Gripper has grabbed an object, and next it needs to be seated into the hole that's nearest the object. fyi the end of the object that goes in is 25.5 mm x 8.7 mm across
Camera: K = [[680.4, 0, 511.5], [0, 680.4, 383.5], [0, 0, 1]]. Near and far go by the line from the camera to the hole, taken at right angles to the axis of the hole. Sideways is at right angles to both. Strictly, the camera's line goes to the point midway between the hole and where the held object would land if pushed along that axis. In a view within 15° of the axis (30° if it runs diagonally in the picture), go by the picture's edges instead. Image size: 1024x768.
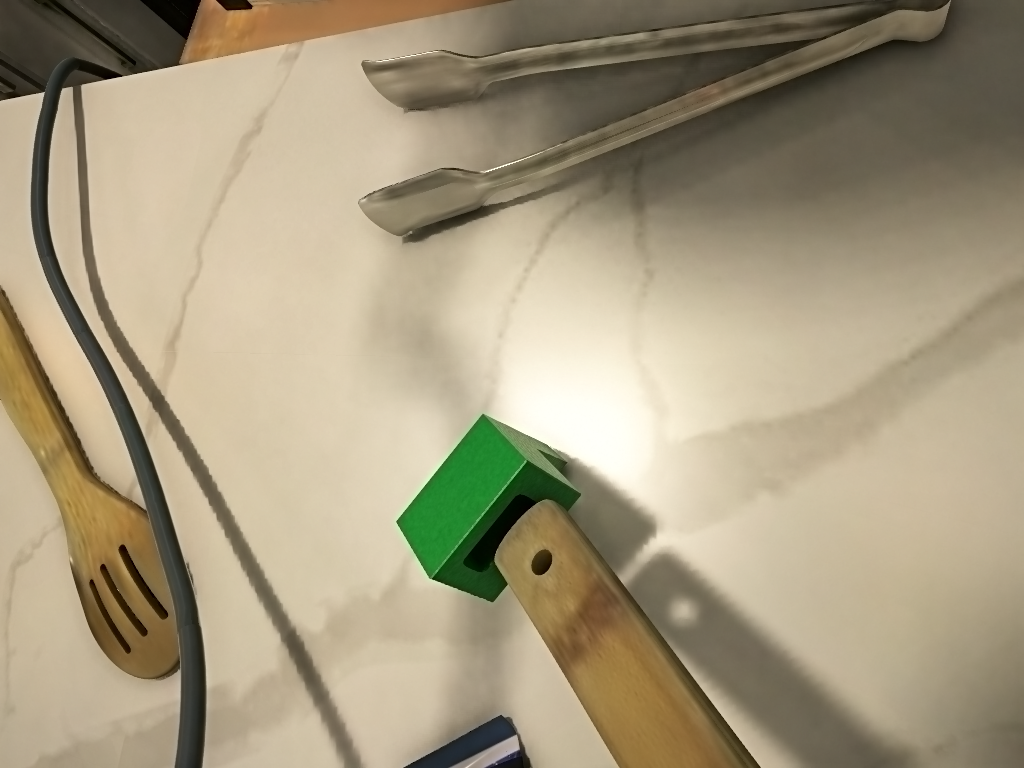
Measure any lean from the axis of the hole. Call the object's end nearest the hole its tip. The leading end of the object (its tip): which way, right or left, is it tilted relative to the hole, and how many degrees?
Right, 3.6°
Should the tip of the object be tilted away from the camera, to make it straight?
No
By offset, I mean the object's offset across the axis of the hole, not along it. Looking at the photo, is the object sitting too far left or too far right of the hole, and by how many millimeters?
Too far right, 6 mm
